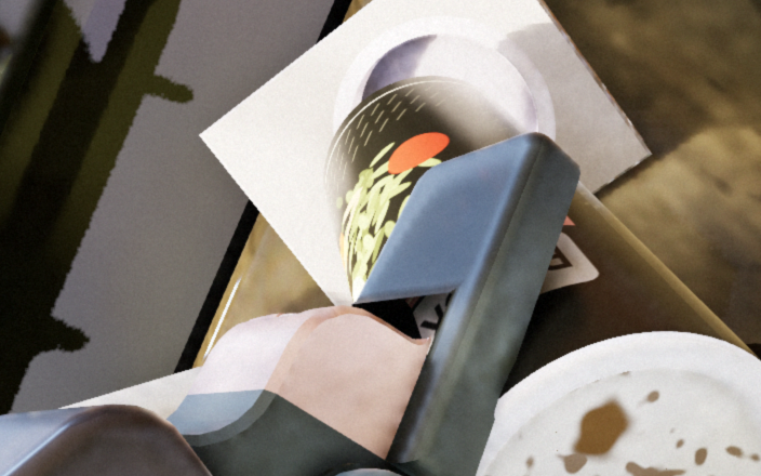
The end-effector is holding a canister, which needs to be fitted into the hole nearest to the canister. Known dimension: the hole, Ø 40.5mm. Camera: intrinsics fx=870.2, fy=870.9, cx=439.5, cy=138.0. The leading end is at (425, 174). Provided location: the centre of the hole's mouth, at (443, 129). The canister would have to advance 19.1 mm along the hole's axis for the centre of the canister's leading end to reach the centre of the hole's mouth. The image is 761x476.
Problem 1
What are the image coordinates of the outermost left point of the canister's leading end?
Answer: (321, 184)

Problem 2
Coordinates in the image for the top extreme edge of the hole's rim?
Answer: (443, 33)

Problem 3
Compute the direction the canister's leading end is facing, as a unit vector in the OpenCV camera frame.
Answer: [-0.22, -0.32, 0.92]

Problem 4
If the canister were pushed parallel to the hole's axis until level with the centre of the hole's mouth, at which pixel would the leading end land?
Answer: (434, 152)

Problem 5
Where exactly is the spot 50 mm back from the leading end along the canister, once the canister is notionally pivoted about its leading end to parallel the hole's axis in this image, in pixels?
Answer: (387, 266)

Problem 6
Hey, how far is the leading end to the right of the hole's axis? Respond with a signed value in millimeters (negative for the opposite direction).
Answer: -2

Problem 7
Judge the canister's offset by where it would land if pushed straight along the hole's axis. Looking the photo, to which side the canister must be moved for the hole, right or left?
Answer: Right

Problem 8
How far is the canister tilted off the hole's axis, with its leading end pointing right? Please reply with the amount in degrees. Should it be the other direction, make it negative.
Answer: -18

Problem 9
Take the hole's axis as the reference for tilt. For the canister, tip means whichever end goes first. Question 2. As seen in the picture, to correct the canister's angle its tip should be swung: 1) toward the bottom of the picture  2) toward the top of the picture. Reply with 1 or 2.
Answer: 1

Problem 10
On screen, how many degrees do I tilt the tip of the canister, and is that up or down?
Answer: 7°, down

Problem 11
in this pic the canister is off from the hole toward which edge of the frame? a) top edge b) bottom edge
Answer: b

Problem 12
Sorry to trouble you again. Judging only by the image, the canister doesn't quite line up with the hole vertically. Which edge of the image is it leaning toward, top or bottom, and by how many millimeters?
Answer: Bottom, 5 mm
